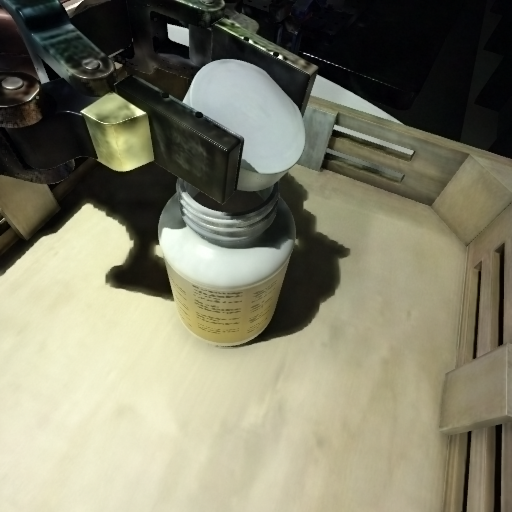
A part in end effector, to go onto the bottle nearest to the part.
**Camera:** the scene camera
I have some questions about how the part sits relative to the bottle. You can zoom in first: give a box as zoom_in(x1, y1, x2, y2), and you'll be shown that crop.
zoom_in(110, 70, 310, 270)
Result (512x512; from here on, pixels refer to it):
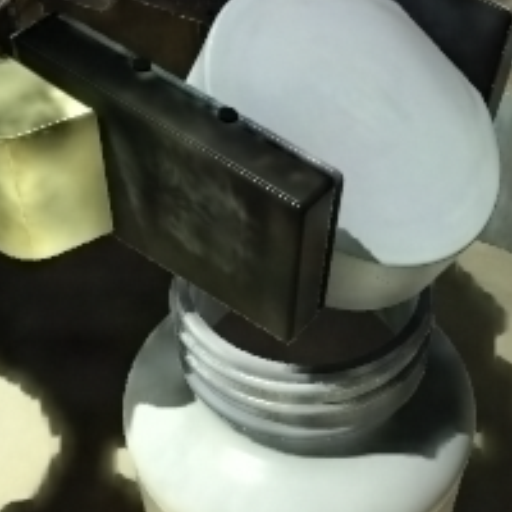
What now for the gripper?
Tilt the part's top 23° to the left and 16° away from the viewer, pivoting on its leading end. Move the part 1.9 mm to the left and 8.5 mm toward the viewer. Then push it straight on.
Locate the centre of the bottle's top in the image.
(307, 278)
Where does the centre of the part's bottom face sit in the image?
(325, 169)
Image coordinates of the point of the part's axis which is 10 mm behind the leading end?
(360, 123)
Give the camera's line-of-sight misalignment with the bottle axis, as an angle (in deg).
46°
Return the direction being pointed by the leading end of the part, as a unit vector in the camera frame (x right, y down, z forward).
[-0.46, 0.26, 0.85]
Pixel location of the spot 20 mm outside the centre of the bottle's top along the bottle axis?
(311, 150)
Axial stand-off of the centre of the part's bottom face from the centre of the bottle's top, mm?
11.2 mm
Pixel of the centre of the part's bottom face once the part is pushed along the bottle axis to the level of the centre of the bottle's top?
(322, 236)
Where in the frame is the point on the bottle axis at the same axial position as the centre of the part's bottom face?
(309, 211)
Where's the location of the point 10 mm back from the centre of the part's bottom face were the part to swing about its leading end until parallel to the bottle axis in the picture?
(328, 99)
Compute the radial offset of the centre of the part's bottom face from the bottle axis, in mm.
8.7 mm
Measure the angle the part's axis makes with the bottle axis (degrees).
28°
